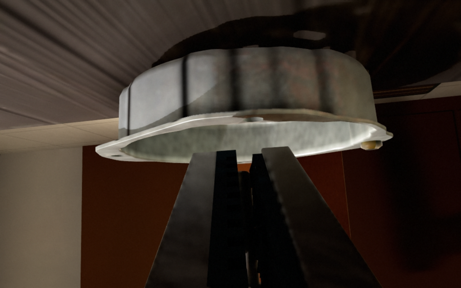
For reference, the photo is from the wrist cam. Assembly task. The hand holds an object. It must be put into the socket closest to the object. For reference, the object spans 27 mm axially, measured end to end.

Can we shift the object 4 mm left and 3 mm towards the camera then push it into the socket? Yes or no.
No. That move goes the wrong way. Swing the object's back end 5 degrees away from the camera, pivoting on its leading end. Shift the object 4 mm right and 3 mm towards the camera. Then guide it straight in.

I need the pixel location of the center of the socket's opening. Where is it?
(253, 119)

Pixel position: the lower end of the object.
(241, 172)

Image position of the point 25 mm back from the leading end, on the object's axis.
(250, 285)

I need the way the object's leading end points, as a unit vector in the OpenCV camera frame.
[-0.07, -0.97, 0.25]

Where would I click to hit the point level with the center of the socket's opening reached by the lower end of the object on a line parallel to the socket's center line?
(238, 123)
